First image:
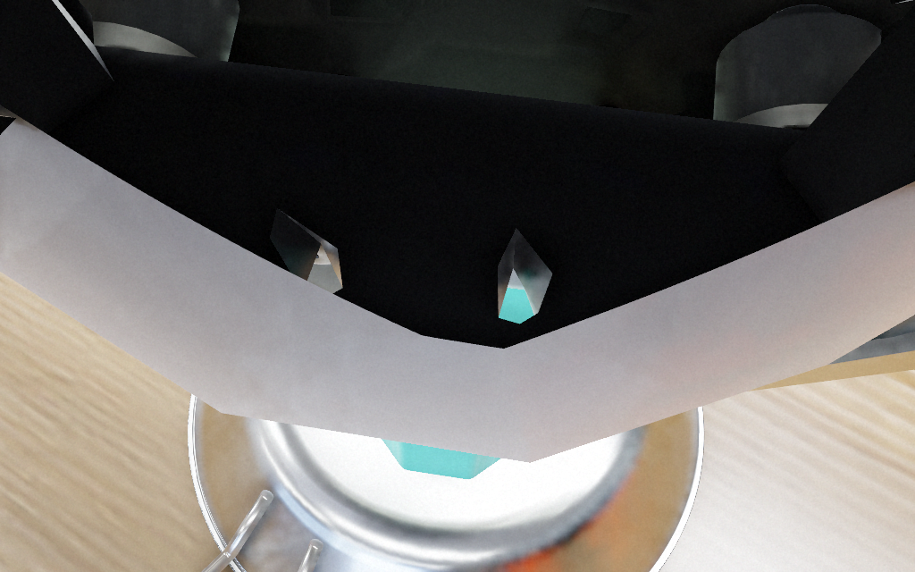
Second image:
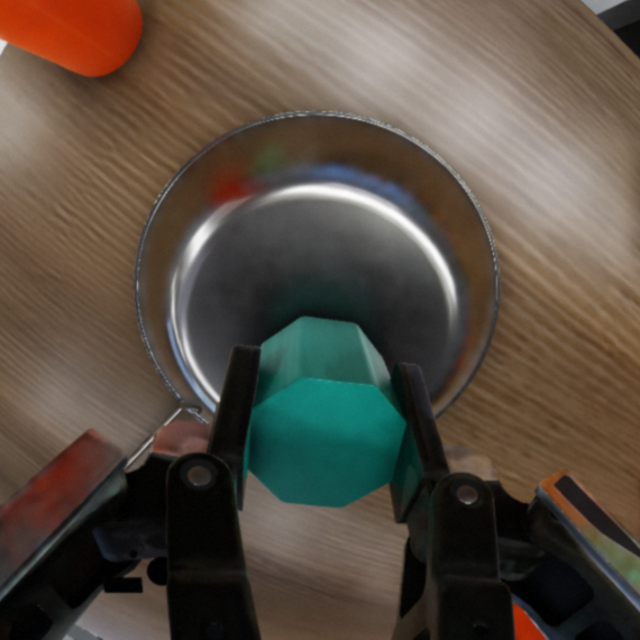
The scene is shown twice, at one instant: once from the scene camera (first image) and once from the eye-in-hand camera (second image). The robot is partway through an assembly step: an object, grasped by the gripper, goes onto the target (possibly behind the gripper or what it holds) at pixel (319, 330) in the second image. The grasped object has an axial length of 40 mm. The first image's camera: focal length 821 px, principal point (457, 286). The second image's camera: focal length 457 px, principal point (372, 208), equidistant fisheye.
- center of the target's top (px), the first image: (450, 352)
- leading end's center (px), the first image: (451, 399)
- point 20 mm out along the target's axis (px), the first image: (452, 311)
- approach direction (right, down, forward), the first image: [-0.03, 0.53, 0.85]
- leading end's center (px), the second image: (319, 374)
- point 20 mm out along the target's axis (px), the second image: (320, 357)
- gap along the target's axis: 3 mm
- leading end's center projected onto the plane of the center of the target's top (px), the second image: (319, 369)
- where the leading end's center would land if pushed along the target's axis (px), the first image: (451, 404)
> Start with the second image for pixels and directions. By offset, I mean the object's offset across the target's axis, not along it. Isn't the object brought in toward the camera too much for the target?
No
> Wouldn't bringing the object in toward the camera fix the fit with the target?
Yes
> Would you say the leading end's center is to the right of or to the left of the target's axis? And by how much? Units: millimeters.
left, 1 mm
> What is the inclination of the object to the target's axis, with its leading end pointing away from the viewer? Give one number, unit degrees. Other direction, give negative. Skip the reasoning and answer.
0
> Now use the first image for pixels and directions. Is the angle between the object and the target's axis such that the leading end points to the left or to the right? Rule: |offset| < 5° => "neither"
neither
